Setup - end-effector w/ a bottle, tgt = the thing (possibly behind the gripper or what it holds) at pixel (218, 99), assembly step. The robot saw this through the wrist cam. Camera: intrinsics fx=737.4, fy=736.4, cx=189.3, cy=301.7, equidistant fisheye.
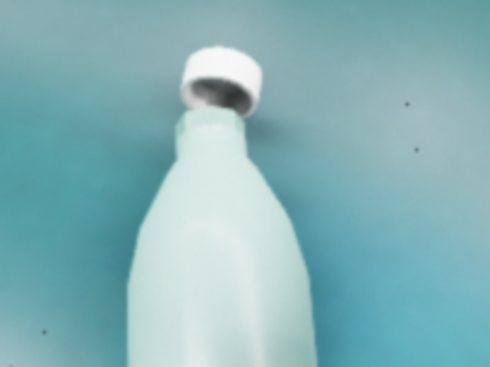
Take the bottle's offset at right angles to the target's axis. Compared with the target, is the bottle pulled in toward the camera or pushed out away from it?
Pulled in

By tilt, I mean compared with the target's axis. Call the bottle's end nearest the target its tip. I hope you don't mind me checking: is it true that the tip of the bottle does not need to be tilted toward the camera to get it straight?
No

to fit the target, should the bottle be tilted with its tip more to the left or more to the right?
right
